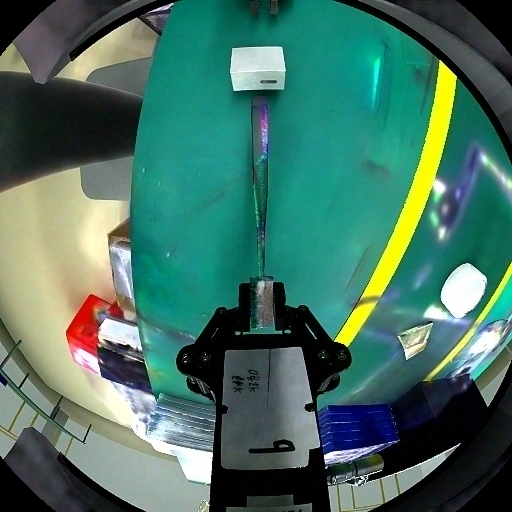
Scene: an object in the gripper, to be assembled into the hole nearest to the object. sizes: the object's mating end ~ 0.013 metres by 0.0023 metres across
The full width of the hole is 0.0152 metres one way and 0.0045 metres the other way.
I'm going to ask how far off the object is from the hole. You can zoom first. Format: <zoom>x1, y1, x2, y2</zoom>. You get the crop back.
<zoom>200, 40, 310, 150</zoom>
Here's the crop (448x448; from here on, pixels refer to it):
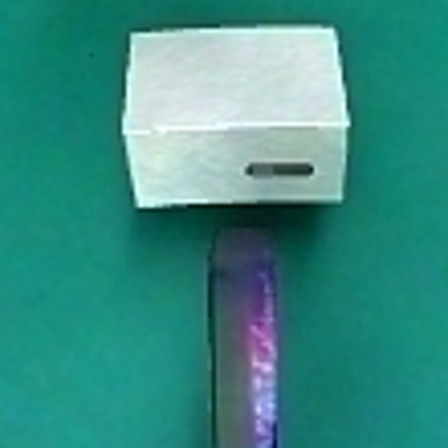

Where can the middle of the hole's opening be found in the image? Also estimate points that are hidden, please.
(279, 170)

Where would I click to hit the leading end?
(240, 230)

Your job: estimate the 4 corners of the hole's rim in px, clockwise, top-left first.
(245, 164), (313, 163), (312, 177), (246, 177)

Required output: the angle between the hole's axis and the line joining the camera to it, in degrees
42.1°

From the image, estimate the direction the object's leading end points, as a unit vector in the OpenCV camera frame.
[-0.01, -0.99, -0.12]

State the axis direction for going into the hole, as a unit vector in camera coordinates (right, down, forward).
[-0.01, -1.00, 0.06]

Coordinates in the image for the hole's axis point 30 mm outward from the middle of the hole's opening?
(285, 258)

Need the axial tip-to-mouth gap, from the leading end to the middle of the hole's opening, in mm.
35.2 mm

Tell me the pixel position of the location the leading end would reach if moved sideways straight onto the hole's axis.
(286, 275)

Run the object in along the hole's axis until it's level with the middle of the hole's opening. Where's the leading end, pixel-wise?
(238, 125)

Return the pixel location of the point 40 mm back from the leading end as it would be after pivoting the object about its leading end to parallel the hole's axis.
(244, 385)

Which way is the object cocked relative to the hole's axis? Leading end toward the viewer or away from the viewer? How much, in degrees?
Toward, 10.5°

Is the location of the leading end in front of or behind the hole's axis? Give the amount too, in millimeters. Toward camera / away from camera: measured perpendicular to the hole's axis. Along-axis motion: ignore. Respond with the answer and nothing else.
In front, 15.0 mm

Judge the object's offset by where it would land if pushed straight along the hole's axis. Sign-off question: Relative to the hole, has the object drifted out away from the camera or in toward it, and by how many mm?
In toward the camera, 15.0 mm

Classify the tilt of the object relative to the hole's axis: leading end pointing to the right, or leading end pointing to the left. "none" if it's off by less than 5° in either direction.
none

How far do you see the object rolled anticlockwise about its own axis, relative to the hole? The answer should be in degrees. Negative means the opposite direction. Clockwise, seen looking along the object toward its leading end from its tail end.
-8.6
